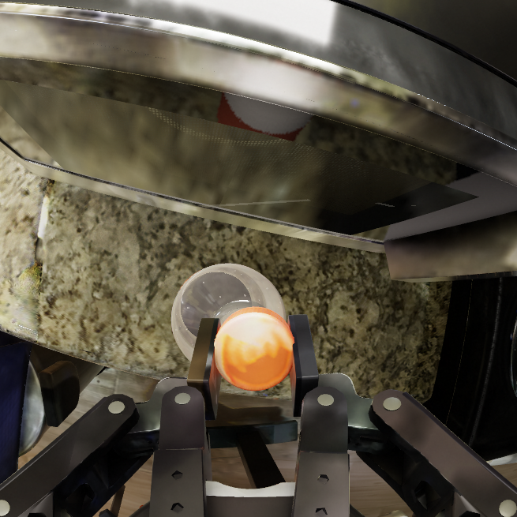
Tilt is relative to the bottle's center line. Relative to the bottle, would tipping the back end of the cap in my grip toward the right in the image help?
Yes
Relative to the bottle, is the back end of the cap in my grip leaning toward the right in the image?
No
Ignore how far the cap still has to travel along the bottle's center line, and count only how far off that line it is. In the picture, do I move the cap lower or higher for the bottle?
Move it lower in the picture.
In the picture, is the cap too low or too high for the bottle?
It's too high in the picture.
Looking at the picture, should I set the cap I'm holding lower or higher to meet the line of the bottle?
lower
